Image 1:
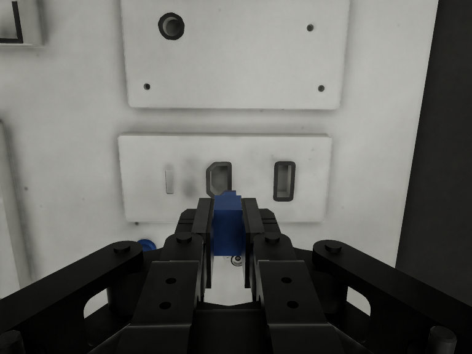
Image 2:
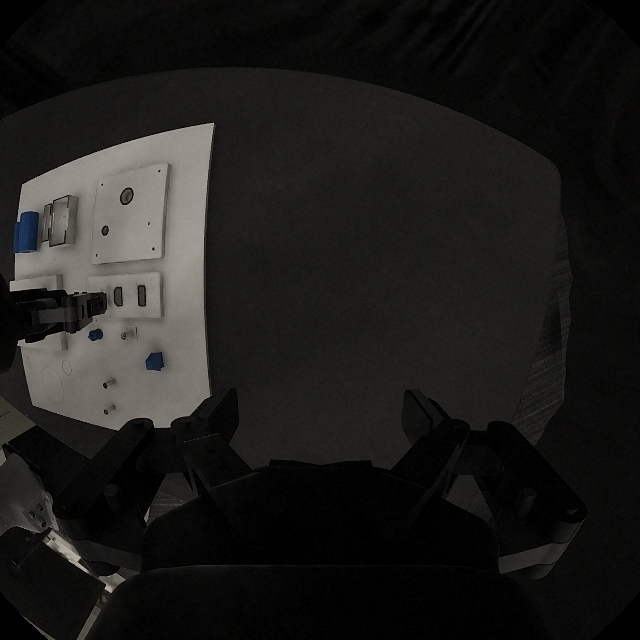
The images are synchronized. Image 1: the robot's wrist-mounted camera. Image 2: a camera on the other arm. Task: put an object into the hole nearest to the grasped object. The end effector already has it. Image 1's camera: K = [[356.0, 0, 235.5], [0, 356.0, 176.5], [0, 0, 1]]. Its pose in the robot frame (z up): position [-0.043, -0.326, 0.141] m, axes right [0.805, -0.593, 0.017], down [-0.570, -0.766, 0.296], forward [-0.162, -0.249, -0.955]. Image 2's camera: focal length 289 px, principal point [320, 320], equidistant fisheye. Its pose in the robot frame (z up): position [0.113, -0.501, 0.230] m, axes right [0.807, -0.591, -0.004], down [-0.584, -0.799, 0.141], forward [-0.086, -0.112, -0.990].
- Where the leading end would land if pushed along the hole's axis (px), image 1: [227, 186]

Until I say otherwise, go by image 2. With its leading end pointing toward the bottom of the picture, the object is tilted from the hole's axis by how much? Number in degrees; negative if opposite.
-1
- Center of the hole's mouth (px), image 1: [218, 181]
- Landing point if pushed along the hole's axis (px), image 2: [121, 299]
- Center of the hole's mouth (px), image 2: [118, 296]
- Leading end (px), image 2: [104, 301]

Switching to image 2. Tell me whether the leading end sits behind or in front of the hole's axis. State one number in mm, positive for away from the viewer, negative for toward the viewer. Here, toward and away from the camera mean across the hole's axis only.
-4.8

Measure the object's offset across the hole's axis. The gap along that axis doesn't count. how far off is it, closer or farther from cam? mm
closer, 4.8 mm

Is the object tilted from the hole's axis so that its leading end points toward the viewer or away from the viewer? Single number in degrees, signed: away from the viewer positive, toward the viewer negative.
0
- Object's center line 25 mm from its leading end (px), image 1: [227, 231]

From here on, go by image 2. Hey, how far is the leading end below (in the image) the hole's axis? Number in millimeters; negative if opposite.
3.2

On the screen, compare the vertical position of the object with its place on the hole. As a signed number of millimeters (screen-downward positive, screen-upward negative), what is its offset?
+3.2 mm
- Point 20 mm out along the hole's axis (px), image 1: [217, 193]
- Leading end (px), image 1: [227, 207]
